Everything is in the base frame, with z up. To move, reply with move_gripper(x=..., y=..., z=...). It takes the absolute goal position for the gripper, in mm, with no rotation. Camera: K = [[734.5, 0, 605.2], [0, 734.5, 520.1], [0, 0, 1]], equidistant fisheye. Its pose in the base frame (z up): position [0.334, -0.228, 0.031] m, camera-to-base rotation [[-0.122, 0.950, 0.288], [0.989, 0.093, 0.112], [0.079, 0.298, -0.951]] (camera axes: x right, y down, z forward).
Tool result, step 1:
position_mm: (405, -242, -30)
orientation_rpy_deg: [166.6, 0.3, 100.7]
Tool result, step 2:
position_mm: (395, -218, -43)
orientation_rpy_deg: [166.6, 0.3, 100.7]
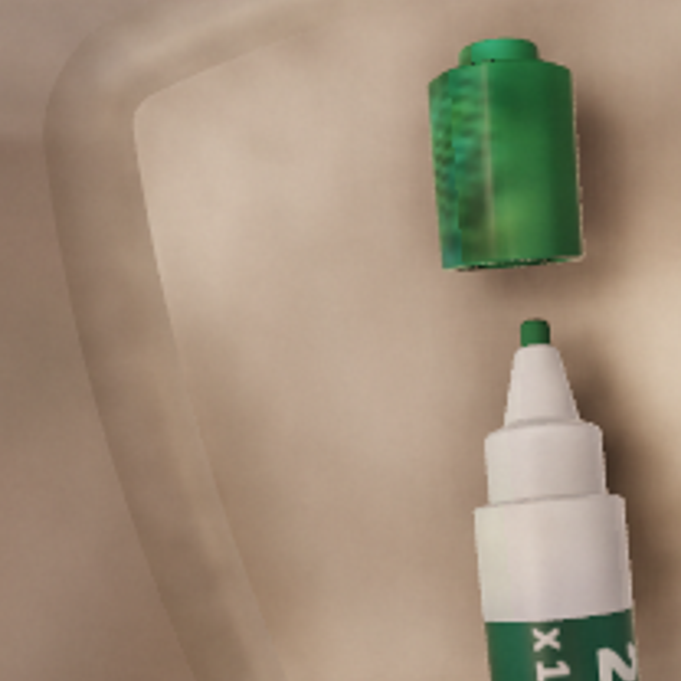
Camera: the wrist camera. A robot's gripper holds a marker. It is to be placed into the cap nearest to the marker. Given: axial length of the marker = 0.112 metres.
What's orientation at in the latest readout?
[166.6, 0.3, 100.7]
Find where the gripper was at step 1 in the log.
(405, -242, -30)
